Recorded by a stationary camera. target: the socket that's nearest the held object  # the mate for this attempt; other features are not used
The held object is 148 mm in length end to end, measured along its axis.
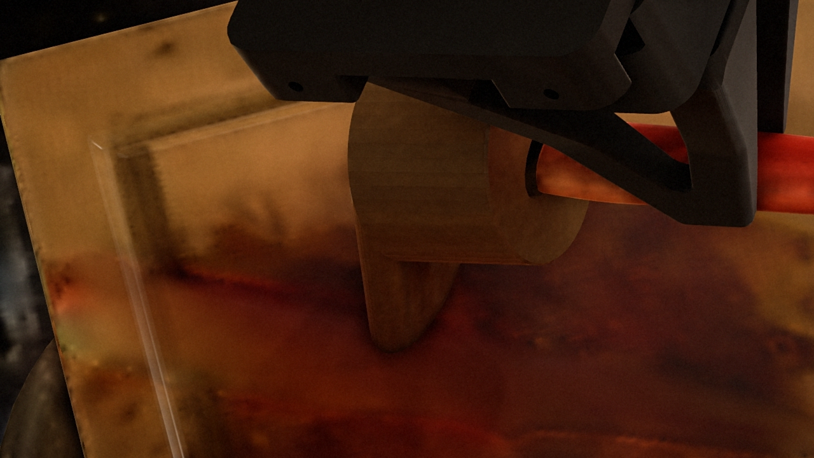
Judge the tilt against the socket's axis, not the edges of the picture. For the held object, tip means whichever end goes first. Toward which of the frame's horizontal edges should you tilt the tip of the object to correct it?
Toward the bottom edge
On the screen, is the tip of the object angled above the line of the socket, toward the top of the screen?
Yes
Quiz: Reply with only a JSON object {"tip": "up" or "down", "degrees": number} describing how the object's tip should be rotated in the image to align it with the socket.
{"tip": "down", "degrees": 3}
